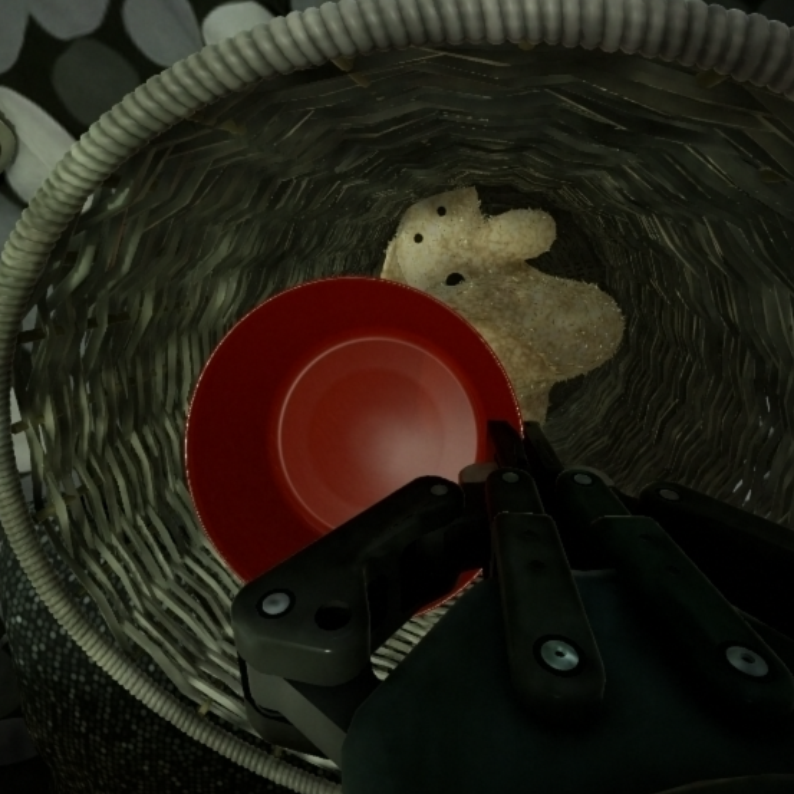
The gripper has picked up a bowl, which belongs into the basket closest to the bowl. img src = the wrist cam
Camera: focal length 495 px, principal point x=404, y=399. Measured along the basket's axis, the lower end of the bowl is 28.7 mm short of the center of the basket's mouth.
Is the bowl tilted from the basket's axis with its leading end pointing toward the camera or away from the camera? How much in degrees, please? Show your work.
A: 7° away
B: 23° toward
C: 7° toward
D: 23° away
Leading end at x=375, y=439
30 mm back along its center line: x=358, y=446
If it were straight, that would be at x=365, y=478
The difference has a component of 27.3 px toward the camera
At about 2.29 px/mm, that's 27.3 / 2.29 = 11.9 mm
Its rear end leans asin(11.9 / 30) = 23° that way, so its leading end points away from the camera
Final answer: D
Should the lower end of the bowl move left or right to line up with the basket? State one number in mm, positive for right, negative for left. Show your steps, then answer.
Leading end at x=375, y=439, basket at x=467, y=419
Gap along the axis ≈ 28.7 mm
Pushed straight in, it lands at x=383, y=410
Its miss has a component of 84.9 px left
Scale that way ≈ 2.08 px/mm
Offset = 84.9 / 2.08 = 40.8 mm
Final answer: 40.8
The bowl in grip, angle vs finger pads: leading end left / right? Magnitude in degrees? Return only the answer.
8° right
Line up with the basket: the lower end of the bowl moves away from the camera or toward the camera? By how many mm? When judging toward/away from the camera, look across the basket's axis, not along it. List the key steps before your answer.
Leading end at x=375, y=439, basket at x=467, y=419
Gap along the axis ≈ 28.7 mm
Pushed straight in, it lands at x=383, y=410
Its miss has a component of 1.5 px toward the camera
Scale that way ≈ 1.86 px/mm
Offset = 1.5 / 1.86 = 0.8 mm
Final answer: 0.8 mm away
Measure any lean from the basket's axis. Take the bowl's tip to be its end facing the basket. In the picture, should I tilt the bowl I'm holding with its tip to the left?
Yes
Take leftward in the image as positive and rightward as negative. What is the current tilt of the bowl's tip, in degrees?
-6°
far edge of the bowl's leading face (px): x=361, y=545
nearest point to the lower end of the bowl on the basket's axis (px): x=470, y=449
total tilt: 24°
